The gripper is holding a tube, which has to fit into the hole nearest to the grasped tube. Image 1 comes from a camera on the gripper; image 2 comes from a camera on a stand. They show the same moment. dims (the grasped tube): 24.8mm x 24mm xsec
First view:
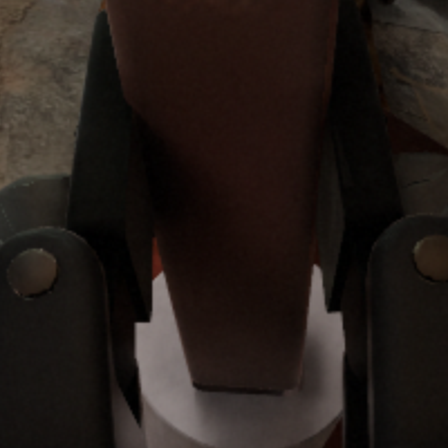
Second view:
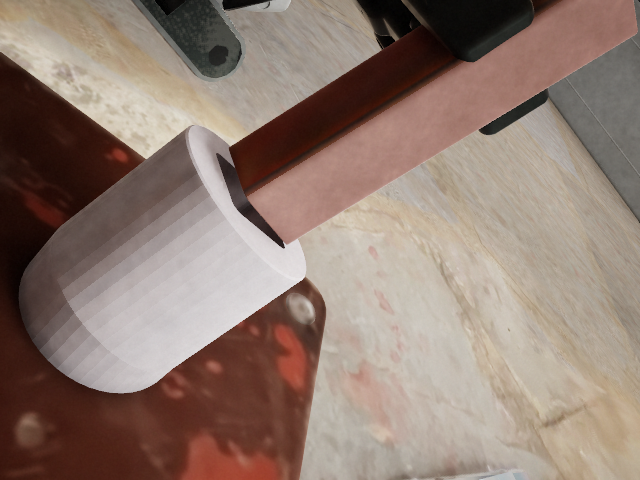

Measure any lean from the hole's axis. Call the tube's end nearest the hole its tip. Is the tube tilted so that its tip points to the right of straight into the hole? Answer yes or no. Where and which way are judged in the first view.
yes

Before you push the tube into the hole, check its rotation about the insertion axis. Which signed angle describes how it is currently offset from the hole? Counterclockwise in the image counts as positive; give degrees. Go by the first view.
-3°

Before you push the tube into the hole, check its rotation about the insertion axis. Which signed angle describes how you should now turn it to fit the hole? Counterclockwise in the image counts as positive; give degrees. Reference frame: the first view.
+3°

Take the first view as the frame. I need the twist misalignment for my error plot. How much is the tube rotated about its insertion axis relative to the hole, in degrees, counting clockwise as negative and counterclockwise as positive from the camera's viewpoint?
-3°

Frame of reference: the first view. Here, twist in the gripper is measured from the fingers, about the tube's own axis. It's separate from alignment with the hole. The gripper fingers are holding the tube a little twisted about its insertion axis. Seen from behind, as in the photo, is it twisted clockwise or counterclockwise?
Clockwise

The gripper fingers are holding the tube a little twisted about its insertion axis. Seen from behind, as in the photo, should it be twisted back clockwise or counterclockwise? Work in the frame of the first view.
Counterclockwise

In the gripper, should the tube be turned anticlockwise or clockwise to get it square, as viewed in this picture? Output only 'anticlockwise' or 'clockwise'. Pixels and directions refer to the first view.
anticlockwise
